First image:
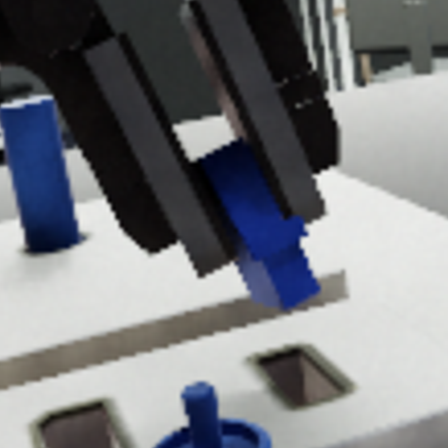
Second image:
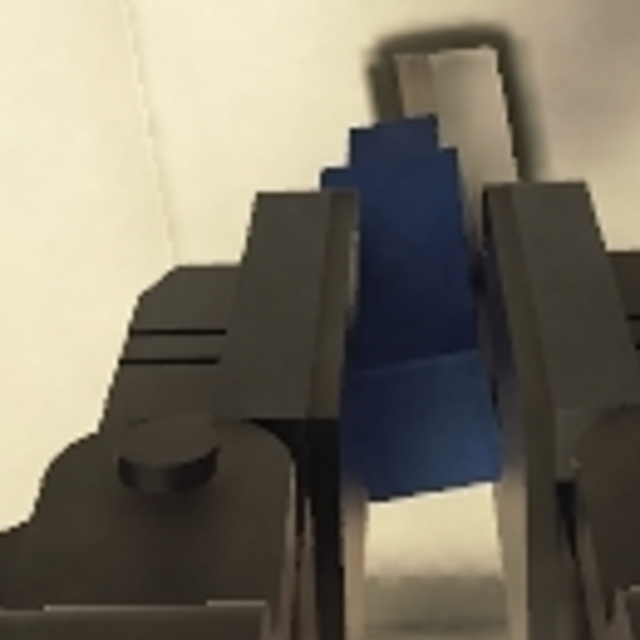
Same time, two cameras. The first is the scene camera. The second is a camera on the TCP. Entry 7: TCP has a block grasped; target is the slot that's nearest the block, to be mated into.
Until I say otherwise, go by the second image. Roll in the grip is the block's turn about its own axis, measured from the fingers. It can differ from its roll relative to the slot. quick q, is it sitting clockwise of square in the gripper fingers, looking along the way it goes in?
no
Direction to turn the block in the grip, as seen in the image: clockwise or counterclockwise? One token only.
clockwise
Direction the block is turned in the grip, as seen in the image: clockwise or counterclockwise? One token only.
counterclockwise
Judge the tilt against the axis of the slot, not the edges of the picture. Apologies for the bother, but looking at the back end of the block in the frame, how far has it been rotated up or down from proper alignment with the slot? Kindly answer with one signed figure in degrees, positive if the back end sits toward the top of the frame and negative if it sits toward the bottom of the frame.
-11°
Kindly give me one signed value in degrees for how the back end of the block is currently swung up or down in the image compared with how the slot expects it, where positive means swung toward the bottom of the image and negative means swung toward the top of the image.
+11°
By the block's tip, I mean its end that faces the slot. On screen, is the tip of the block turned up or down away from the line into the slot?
up
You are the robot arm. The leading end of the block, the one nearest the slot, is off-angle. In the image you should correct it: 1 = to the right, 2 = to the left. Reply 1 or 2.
1
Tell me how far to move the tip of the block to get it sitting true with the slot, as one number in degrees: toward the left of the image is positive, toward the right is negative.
-15°
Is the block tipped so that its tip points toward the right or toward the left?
Its tip points toward the left.
